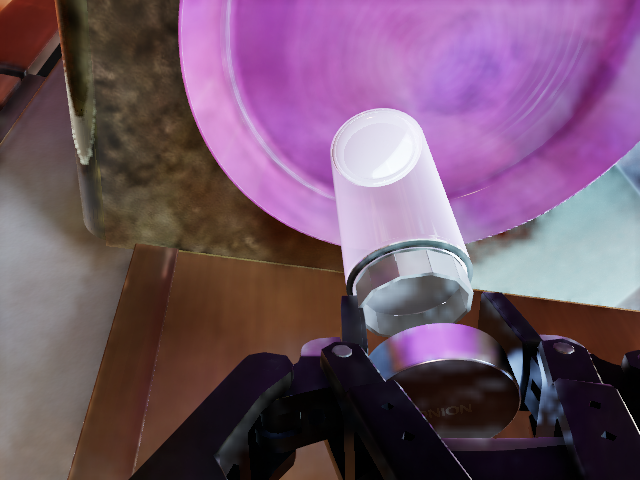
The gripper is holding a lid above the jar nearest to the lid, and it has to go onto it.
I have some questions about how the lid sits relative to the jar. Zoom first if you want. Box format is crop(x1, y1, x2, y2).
crop(320, 230, 540, 450)
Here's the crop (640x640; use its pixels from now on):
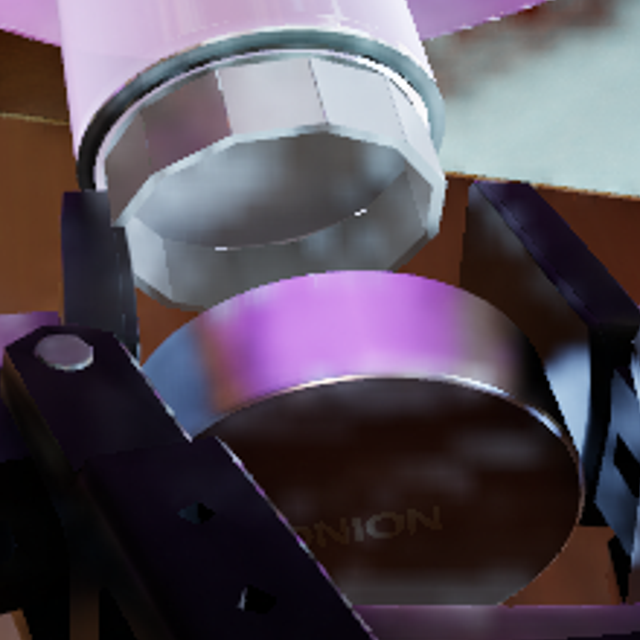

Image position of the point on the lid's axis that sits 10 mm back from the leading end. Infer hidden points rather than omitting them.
[350, 503]

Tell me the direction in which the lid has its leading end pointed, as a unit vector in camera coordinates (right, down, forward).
[0.00, -0.57, 0.82]

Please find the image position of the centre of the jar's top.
[278, 229]

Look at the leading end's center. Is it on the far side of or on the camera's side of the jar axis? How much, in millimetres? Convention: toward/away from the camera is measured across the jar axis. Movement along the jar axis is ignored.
far side, 4.4 mm

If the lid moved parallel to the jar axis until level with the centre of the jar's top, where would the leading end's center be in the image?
[288, 249]

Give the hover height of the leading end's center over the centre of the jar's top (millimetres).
21.1 mm

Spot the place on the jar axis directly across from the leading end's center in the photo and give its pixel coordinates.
[320, 402]

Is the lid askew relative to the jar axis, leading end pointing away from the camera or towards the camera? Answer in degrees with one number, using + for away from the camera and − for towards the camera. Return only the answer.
12.6

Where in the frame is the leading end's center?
[330, 420]

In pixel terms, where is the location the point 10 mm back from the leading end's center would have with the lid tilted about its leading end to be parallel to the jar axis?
[352, 514]

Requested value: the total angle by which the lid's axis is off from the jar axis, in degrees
12.6 degrees
